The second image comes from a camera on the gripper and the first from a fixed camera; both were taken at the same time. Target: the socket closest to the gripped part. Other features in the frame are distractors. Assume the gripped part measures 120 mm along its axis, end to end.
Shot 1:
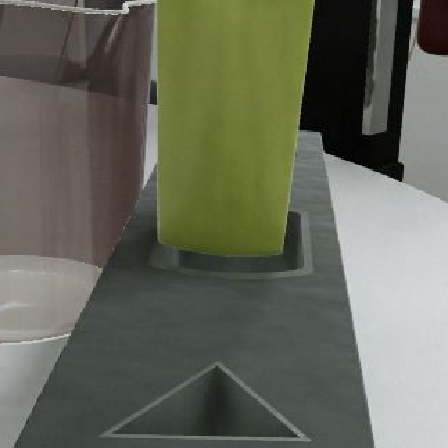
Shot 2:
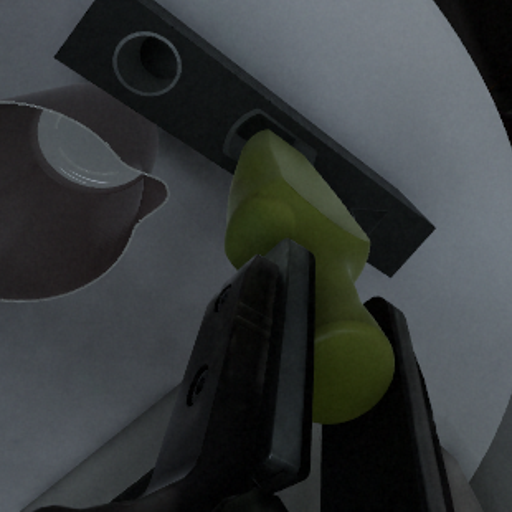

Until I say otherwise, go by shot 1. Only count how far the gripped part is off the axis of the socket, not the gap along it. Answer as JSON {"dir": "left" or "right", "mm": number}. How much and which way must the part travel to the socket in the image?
{"dir": "right", "mm": 2}
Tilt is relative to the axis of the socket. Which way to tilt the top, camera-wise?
Toward the camera.
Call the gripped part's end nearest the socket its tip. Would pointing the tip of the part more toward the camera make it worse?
Yes
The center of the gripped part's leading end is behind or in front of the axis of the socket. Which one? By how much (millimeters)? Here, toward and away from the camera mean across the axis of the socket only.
in front, 3 mm
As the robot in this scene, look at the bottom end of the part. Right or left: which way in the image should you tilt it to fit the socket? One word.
right
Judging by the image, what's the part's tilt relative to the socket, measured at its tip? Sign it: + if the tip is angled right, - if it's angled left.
-2.4°
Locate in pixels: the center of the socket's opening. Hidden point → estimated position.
x=236, y=234
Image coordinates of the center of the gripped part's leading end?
x=224, y=232
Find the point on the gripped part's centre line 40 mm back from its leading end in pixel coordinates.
x=238, y=15
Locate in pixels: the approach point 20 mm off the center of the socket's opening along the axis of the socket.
x=238, y=133
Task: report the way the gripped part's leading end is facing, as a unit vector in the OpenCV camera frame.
[-0.14, 0.93, 0.35]
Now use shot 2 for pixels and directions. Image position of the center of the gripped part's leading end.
x=273, y=159
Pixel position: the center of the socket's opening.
x=271, y=152
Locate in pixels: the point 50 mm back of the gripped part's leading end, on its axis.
x=286, y=203
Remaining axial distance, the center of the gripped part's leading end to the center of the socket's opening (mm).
1 mm
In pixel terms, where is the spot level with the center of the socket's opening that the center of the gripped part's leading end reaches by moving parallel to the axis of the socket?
x=273, y=158
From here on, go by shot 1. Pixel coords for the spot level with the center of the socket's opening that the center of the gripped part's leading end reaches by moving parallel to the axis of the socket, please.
x=224, y=239
